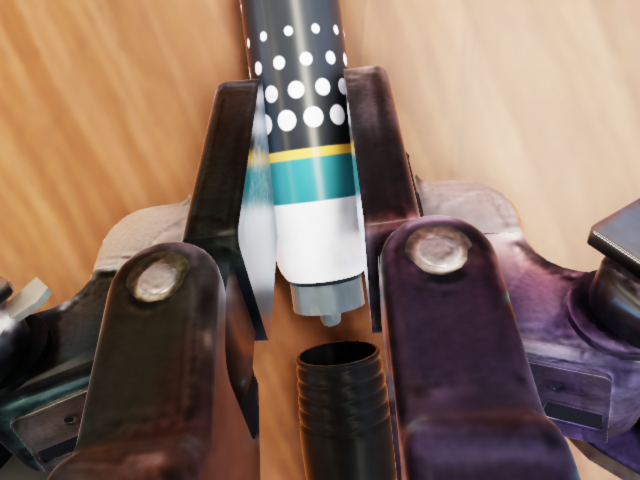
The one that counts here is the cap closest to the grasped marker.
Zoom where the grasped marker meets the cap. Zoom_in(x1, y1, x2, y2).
zoom_in(240, 80, 620, 460)
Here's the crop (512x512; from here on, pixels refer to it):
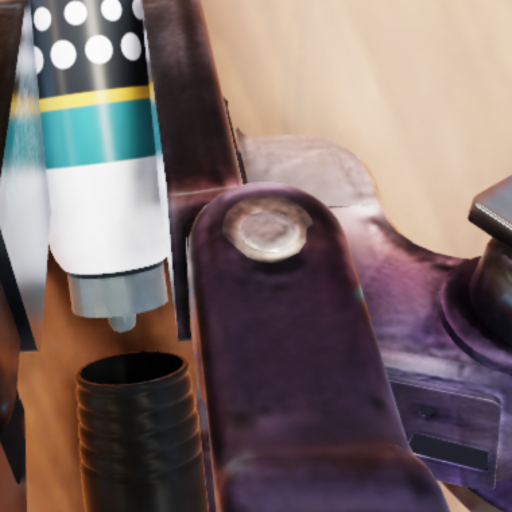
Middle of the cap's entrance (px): (131, 367)
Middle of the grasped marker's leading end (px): (124, 332)
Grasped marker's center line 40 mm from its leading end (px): (83, 26)
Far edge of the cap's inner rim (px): (129, 353)
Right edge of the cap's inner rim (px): (183, 360)
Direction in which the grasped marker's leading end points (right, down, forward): [0.13, 0.99, 0.11]
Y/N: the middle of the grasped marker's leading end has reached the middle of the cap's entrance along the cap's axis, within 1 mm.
No
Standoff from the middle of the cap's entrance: 0.5 cm
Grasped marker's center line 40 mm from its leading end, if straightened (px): (85, 26)
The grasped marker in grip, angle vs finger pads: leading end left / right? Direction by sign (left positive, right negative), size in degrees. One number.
-1.8
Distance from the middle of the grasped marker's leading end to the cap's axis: 0.2 cm
